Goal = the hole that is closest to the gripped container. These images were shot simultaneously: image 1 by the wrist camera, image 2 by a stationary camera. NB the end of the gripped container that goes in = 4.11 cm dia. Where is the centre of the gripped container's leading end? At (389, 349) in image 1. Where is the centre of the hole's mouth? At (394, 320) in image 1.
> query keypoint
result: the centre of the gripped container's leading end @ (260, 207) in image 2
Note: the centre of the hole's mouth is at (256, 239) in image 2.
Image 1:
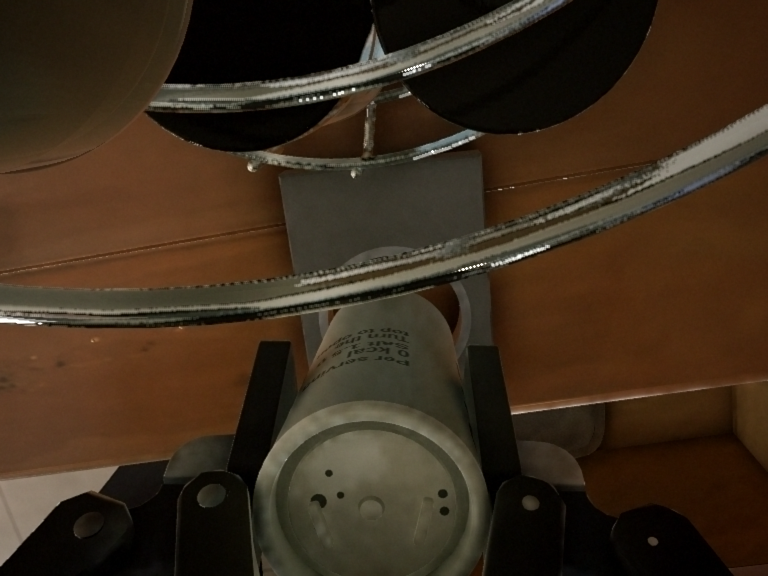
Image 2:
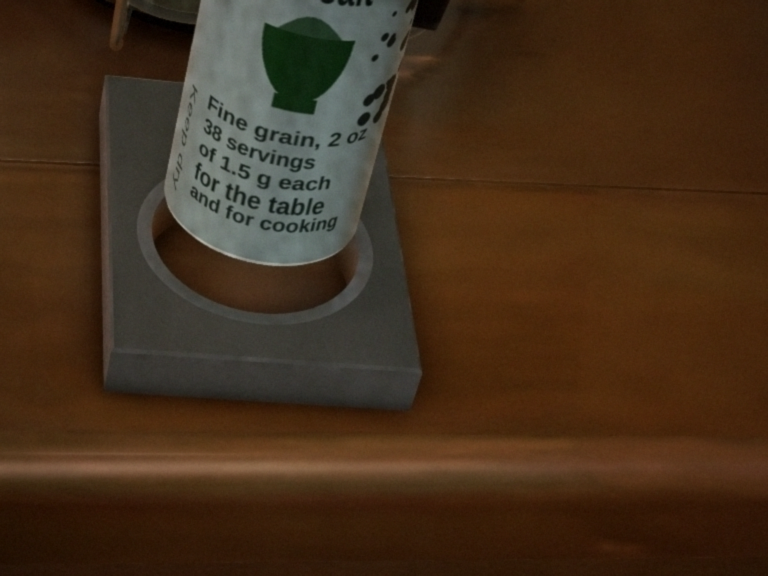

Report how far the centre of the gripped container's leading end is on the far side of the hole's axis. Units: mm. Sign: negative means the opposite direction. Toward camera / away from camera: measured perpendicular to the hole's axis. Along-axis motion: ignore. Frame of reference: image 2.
-5.0

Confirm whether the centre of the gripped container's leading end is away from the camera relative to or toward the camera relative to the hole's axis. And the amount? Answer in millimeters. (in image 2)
Toward, 5.0 mm

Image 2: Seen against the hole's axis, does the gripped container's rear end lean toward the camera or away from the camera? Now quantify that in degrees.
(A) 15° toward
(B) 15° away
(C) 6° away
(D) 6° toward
C

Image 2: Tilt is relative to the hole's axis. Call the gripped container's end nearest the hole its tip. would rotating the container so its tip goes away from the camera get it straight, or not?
yes

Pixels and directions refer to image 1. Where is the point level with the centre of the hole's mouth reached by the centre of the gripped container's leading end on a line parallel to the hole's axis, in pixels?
(391, 333)

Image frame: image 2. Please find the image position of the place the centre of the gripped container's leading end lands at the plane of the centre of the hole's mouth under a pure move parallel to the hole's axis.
(249, 254)

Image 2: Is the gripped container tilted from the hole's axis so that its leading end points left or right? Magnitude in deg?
0°

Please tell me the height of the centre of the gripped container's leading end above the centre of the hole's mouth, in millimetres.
13.5 mm

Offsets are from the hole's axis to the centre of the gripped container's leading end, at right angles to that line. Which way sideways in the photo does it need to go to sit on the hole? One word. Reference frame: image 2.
right

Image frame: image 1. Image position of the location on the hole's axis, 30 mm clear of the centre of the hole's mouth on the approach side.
(390, 356)

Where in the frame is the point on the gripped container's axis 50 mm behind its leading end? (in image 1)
(383, 412)

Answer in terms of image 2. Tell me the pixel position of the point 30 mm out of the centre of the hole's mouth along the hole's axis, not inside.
(280, 133)

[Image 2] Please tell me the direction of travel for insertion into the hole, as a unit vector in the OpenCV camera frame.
[-0.21, 0.71, 0.67]

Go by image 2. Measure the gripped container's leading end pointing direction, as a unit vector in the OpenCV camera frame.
[-0.23, 0.77, 0.60]
